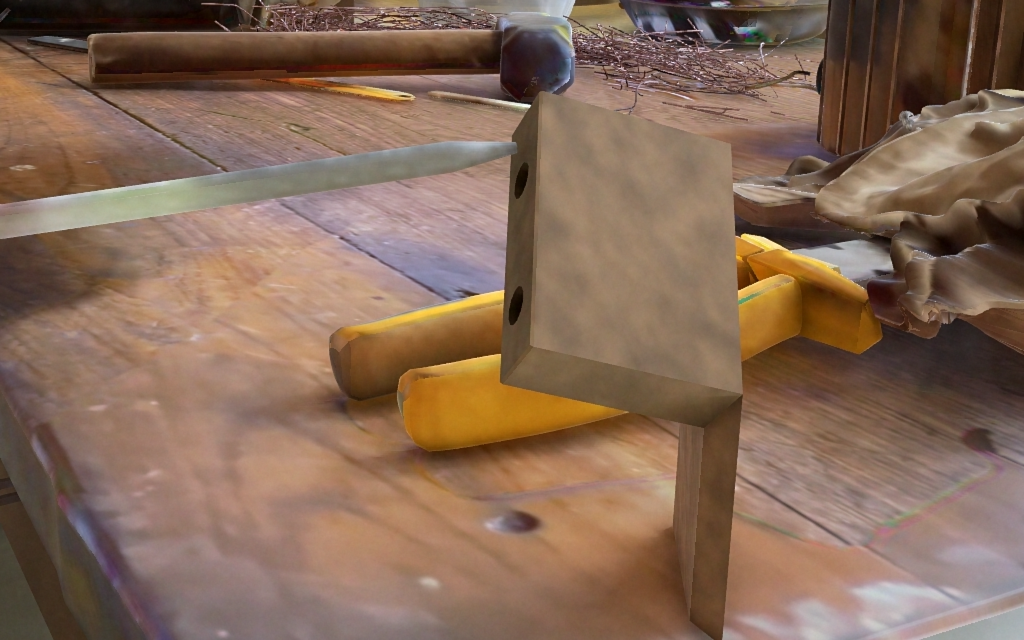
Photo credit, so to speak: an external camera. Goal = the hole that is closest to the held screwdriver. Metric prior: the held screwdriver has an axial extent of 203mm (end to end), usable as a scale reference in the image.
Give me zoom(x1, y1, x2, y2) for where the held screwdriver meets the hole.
zoom(370, 40, 550, 220)
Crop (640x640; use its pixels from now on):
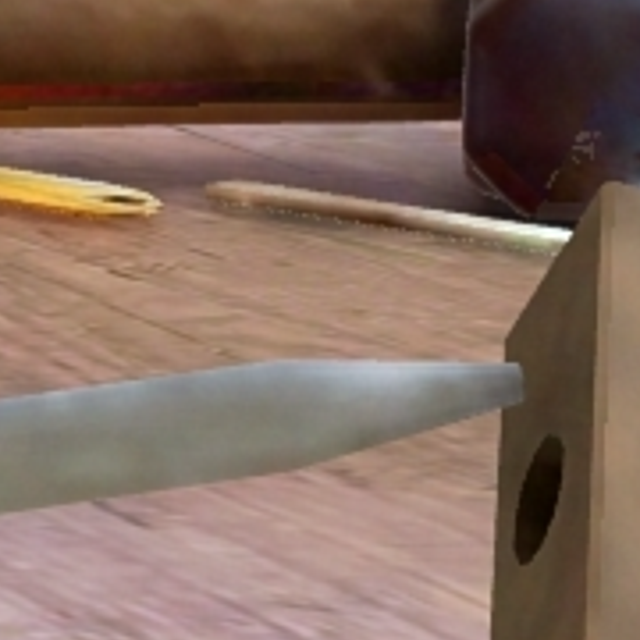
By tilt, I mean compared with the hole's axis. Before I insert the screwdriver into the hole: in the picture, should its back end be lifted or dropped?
Lifted
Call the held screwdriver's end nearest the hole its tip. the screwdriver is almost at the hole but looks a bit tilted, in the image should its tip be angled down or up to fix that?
its tip should be angled down.
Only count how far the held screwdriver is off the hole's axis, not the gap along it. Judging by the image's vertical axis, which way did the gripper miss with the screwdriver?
Up
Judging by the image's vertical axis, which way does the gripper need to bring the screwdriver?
Down
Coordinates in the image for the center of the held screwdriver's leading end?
(519, 383)
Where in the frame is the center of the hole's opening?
(538, 498)
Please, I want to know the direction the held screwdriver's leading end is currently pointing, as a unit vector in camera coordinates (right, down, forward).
[0.96, -0.16, 0.22]
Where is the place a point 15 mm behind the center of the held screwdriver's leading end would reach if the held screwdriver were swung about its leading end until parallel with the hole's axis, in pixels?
(230, 305)
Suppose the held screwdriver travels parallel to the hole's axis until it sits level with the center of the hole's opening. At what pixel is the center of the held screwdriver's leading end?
(566, 395)
